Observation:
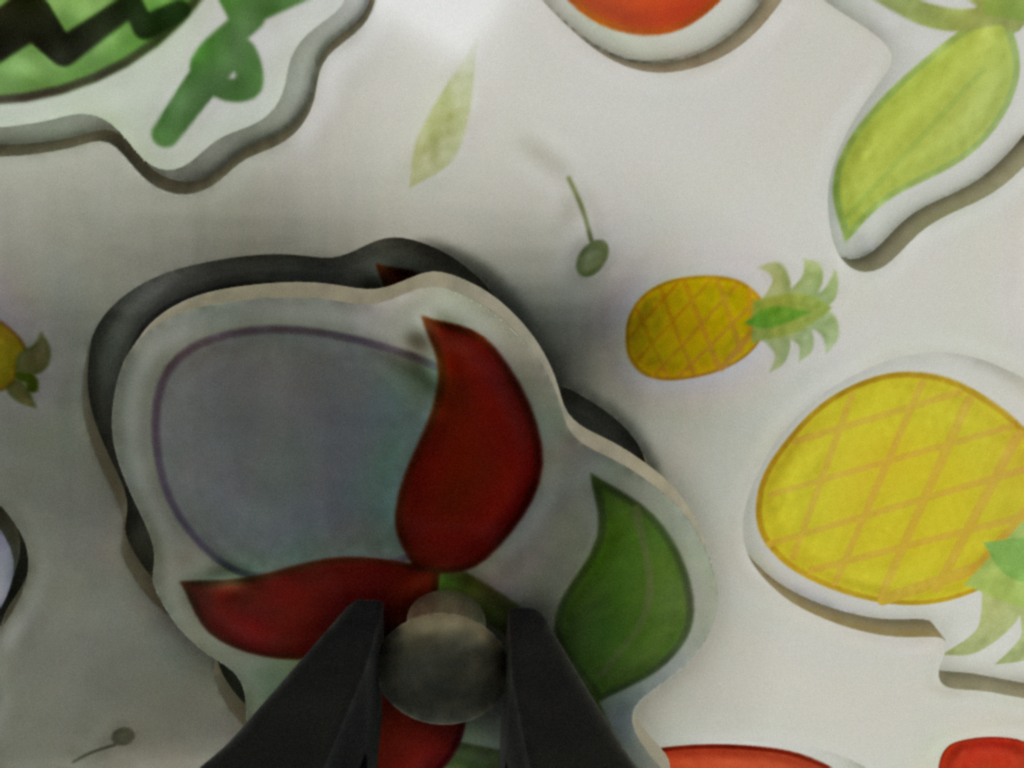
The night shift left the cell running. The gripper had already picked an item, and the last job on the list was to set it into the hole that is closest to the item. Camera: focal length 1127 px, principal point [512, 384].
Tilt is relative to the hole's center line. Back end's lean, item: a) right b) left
b
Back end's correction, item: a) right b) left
a
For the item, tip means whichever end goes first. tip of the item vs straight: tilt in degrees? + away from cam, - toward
+3°
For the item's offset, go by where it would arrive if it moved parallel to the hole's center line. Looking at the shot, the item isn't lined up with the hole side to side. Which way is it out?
Right
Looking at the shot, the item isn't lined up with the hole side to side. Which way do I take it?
Left
